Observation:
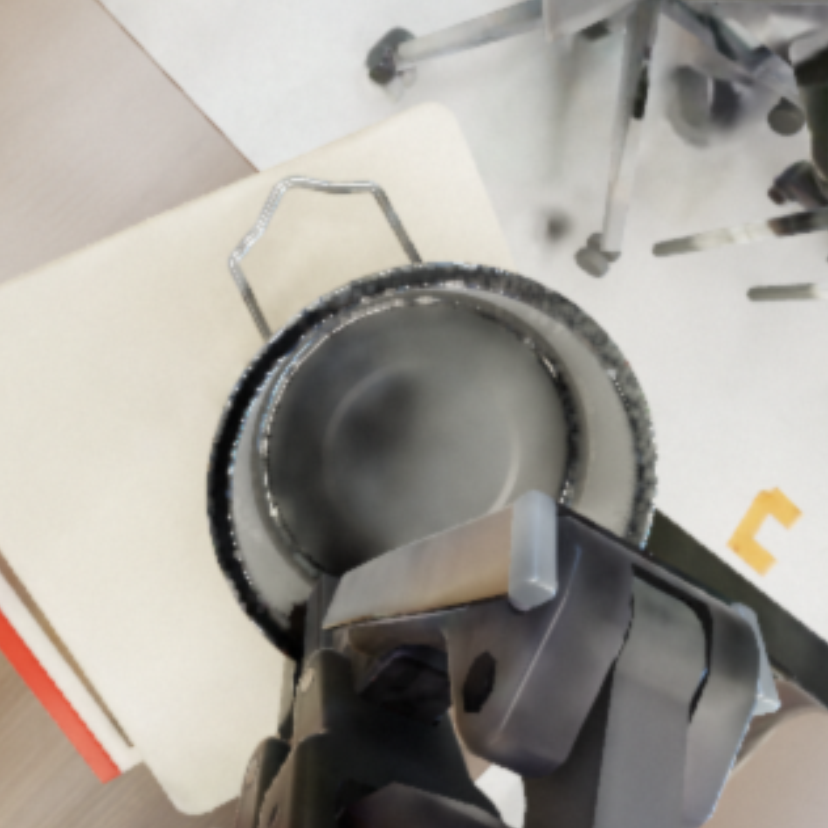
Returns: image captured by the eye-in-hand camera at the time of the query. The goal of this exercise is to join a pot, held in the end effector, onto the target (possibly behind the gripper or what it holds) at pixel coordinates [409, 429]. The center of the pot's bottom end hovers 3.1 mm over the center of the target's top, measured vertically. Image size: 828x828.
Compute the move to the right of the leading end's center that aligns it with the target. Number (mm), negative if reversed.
-3.0
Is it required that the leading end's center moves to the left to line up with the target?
yes
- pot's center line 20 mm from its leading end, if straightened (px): (440, 477)
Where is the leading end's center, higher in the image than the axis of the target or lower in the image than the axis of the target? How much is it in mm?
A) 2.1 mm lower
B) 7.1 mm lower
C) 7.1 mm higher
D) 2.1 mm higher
B
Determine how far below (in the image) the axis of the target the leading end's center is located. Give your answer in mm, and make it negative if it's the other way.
7.1
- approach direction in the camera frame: [-0.20, -0.14, 0.97]
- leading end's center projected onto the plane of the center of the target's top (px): (420, 454)
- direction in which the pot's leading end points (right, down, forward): [-0.15, -0.18, 0.97]
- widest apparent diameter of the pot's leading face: 320 px
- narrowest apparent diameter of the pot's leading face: 304 px
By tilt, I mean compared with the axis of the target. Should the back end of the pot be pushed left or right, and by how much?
Right, 3°
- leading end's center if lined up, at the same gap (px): (411, 431)
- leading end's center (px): (423, 457)
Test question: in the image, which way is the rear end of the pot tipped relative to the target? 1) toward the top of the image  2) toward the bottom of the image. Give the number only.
2
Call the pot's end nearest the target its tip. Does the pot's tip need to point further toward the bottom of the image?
Yes
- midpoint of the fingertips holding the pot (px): (339, 618)
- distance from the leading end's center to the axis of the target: 7.8 mm
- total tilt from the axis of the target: 4°
